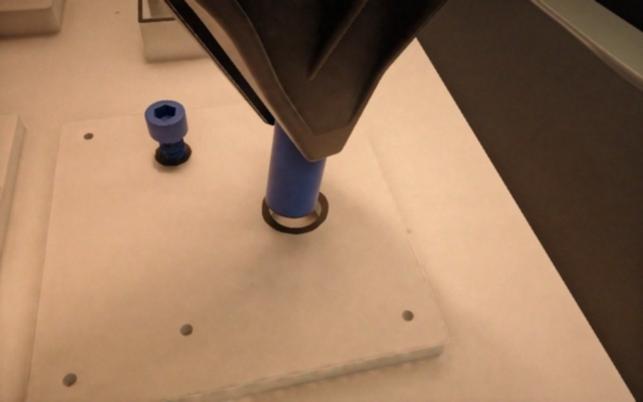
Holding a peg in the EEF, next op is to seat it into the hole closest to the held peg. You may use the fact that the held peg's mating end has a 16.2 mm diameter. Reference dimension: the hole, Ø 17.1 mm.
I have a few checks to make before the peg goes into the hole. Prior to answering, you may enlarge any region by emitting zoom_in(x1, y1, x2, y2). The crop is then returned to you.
zoom_in(220, 140, 360, 280)
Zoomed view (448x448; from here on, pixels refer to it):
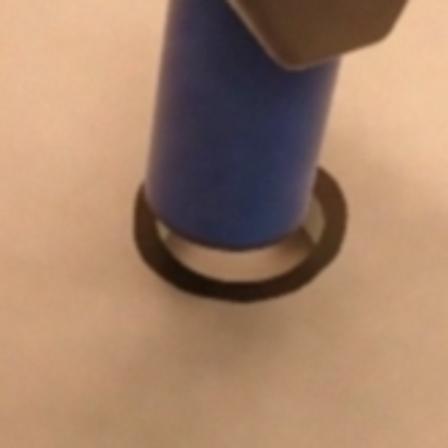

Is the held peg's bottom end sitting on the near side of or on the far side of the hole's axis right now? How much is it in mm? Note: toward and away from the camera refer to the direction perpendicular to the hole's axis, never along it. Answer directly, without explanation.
Near side, 3.2 mm

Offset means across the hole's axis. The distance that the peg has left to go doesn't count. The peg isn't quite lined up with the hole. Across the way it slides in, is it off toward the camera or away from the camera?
toward

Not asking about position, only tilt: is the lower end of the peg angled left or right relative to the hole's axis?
Left

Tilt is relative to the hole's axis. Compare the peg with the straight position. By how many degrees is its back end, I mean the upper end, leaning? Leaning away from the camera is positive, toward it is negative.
+6°

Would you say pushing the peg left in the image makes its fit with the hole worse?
Yes

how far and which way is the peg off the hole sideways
1.5 mm left

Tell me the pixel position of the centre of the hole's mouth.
(240, 215)

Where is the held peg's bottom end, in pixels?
(226, 195)

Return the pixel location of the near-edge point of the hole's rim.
(239, 282)

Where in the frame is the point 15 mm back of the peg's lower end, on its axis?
(246, 79)

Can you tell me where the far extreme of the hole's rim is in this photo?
(241, 152)

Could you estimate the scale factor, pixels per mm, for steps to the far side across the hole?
7.5

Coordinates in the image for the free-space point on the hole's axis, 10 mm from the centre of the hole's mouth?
(242, 150)

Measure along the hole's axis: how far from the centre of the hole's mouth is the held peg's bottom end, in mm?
6.9 mm

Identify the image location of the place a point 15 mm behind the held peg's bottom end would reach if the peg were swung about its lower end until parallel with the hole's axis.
(227, 89)

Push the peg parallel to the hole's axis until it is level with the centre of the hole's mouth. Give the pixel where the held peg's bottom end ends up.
(225, 239)
